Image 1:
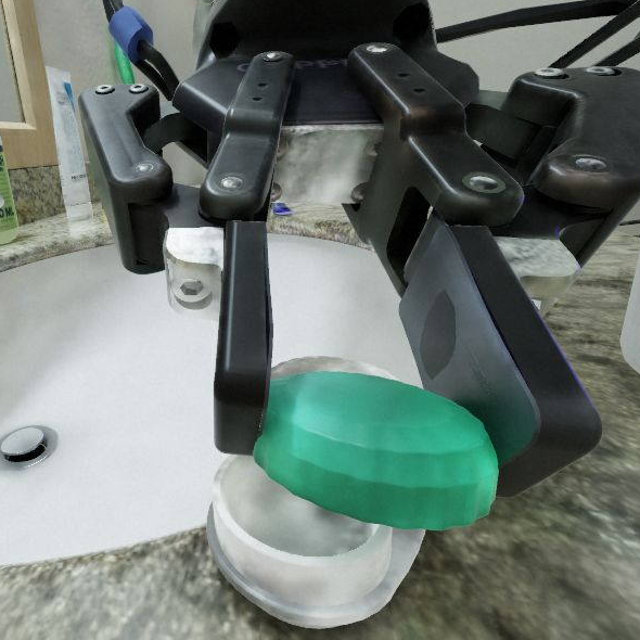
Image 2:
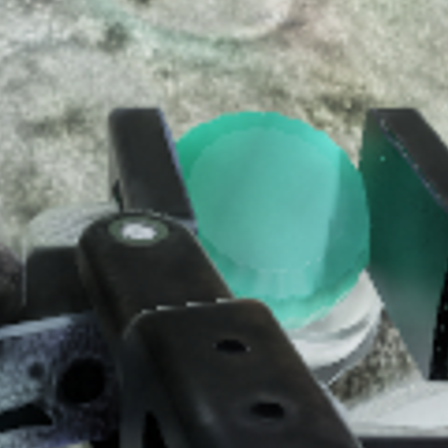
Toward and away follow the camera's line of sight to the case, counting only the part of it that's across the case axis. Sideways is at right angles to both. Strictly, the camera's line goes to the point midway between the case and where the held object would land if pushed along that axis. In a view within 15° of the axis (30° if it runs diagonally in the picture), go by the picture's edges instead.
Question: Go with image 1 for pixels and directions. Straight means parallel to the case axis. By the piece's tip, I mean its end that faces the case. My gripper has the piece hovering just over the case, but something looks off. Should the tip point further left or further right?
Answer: Further right.
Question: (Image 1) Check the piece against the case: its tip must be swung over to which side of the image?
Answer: Right
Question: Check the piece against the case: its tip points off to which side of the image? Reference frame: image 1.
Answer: Left
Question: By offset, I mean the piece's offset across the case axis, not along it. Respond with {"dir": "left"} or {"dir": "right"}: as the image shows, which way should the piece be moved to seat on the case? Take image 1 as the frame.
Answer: {"dir": "left"}
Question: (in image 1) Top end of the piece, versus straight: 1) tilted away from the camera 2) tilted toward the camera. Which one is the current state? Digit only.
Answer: 1
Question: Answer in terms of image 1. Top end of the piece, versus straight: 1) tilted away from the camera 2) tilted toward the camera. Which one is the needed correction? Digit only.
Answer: 2
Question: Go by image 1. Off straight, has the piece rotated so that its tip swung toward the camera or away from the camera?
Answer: Toward the camera
